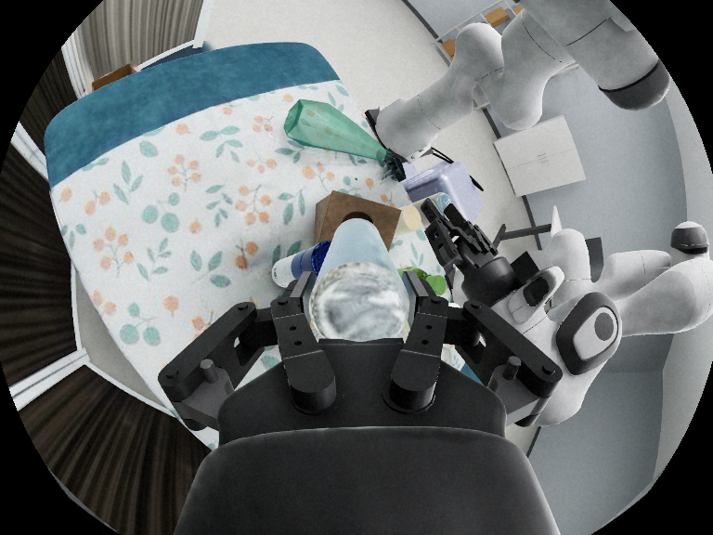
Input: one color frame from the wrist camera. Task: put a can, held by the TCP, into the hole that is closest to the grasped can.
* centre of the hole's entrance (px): (357, 228)
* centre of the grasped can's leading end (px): (356, 241)
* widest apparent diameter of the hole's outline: 34 px
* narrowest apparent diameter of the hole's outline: 34 px
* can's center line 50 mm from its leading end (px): (357, 256)
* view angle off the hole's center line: 7 degrees
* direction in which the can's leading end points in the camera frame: [-0.01, -0.35, 0.94]
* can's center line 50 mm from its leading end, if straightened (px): (357, 251)
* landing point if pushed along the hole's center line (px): (356, 228)
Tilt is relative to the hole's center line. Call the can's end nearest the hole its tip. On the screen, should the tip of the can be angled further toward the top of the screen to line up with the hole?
No
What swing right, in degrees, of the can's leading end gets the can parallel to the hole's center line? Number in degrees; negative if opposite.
1
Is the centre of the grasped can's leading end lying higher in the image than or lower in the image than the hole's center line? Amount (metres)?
0.000 m
